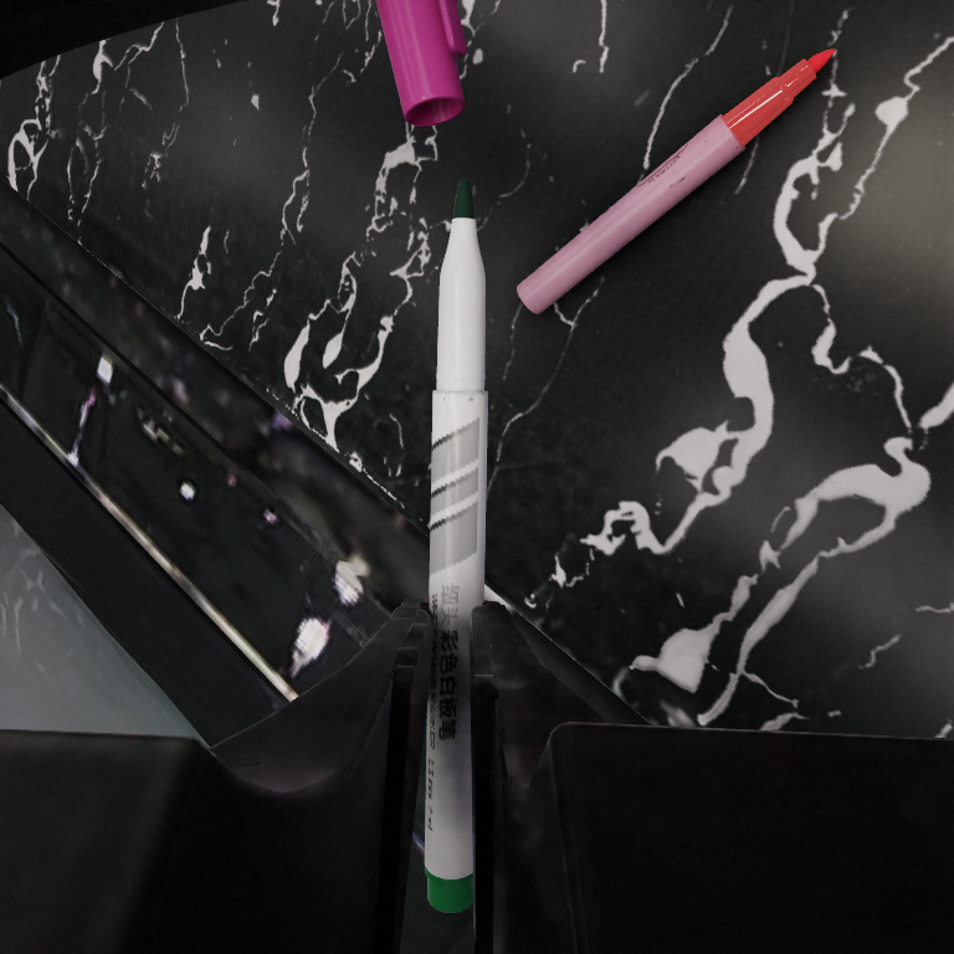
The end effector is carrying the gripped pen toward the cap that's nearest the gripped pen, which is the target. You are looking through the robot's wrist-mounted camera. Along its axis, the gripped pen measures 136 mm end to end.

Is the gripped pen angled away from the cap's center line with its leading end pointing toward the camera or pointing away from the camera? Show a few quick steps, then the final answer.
If it were straight, the gripped pen would be seen about 71° from end-on
It's seen about 78° from end-on
Its rear end leans 78 - 71 = 7° away from the camera, so its leading end points toward the camera
Answer: toward
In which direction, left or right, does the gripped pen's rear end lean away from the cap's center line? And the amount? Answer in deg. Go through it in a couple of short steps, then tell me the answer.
Leading end at (464, 178)
50 mm back along its center line: (459, 468)
If it were straight, that would be at (530, 463)
The difference has a component of 71.3 px left
At about 5.67 px/mm, that's 71.3 / 5.67 = 12.6 mm
Its rear end leans asin(12.6 / 50) = 15° that way, so its leading end points right
Answer: 15° left
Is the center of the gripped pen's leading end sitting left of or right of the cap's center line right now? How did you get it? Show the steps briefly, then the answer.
Leading end at (464, 178), cap at (434, 111)
Gap along the axis ≈ 13.1 mm
Pushed straight in, it lands at (447, 102)
Its miss has a component of 14.2 px right
Scale that way ≈ 5.83 px/mm
Offset = 14.2 / 5.83 = 2.4 mm
Answer: right
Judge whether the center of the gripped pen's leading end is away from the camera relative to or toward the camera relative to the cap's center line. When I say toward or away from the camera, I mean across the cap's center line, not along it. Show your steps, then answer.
Leading end at (464, 178), cap at (434, 111)
Gap along the axis ≈ 13.1 mm
Pushed straight in, it lands at (447, 102)
Its miss has a component of 6.1 px toward the camera
Scale that way ≈ 2.59 px/mm
Offset = 6.1 / 2.59 = 2.4 mm
Answer: toward
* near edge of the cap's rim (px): (432, 100)
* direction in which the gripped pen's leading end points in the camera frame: [0.02, -0.99, -0.16]
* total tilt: 16°
